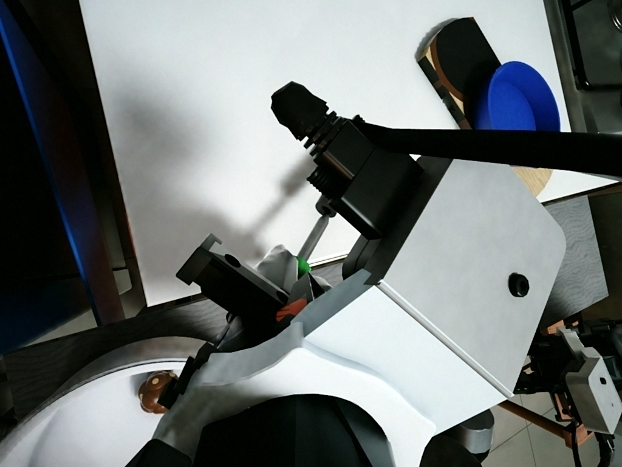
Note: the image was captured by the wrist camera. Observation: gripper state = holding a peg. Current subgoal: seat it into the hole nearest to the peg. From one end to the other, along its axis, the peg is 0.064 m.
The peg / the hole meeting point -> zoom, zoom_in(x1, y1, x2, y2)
zoom_in(260, 170, 360, 270)
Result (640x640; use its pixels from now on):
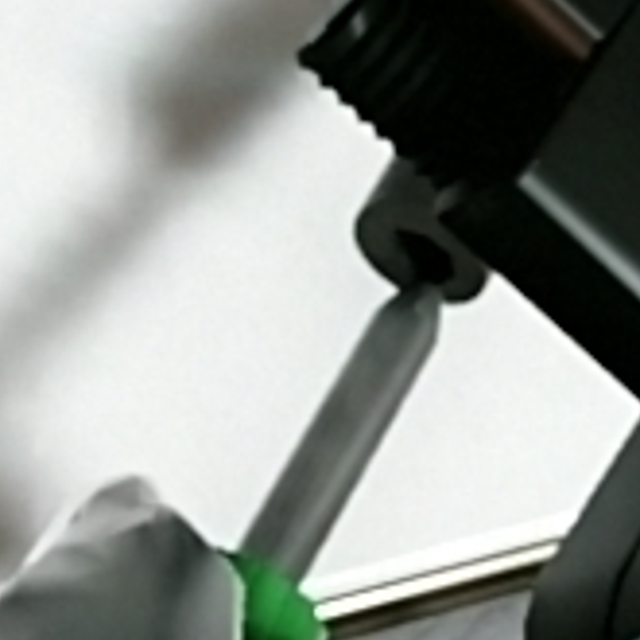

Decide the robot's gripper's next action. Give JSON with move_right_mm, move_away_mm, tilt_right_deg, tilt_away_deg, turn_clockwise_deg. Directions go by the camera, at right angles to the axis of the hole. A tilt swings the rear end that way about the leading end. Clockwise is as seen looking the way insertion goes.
{"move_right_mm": -2.5, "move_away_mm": -1.8, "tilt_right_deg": 1, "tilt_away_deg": 0, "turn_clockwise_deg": 0}

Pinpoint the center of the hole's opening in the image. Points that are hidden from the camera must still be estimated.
[418, 257]

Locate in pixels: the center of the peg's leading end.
[426, 290]

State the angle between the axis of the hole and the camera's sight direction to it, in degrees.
58 deg

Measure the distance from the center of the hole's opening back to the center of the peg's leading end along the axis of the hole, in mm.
2 mm

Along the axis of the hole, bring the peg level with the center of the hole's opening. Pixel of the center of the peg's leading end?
[434, 276]

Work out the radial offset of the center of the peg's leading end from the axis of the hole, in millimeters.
3 mm
